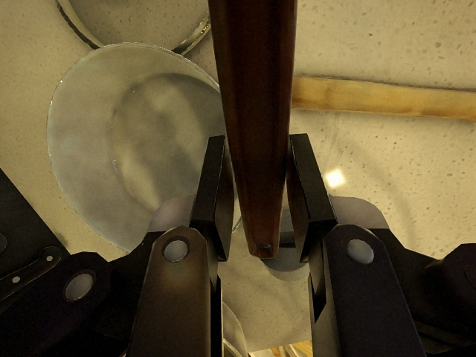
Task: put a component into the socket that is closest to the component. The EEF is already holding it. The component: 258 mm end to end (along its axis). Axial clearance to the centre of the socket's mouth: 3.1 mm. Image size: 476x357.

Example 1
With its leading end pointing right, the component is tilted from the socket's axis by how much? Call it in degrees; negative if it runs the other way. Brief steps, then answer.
Leading end at (263, 254)
50 mm back along its center line: (262, 224)
If it were straight, that would be at (246, 225)
The difference has a component of 15.0 px right
At about 1.79 px/mm, that's 15.0 / 1.79 = 8.4 mm
Its tail end leans asin(8.4 / 50) = 10° that way, so its leading end points left
Final answer: -10
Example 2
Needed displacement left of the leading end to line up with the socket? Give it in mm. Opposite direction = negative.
-18.3
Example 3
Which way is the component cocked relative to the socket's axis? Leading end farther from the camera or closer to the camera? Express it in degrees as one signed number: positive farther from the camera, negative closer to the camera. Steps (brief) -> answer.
Leading end at (263, 254)
50 mm back along its center line: (262, 224)
If it were straight, that would be at (246, 225)
The difference has a component of 5.0 px closer to the camera
At about 1.62 px/mm, that's 5.0 / 1.62 = 3.1 mm
Its tail end leans asin(3.1 / 50) = 4° that way, so its leading end points farther from the camera
Final answer: 4
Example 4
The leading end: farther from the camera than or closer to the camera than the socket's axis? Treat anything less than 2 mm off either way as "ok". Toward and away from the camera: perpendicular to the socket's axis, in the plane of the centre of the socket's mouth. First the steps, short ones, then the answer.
Leading end at (263, 254), socket at (283, 240)
Gap along the axis ≈ 3.1 mm
Pushed straight in, it lands at (264, 255)
Its miss has a component of 6.7 px closer to the camera
Scale that way ≈ 1.31 px/mm
Offset = 6.7 / 1.31 = 5.1 mm
Final answer: Closer
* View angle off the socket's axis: 22°
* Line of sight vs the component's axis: 18°
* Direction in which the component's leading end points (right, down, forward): [0.10, 0.61, 0.79]
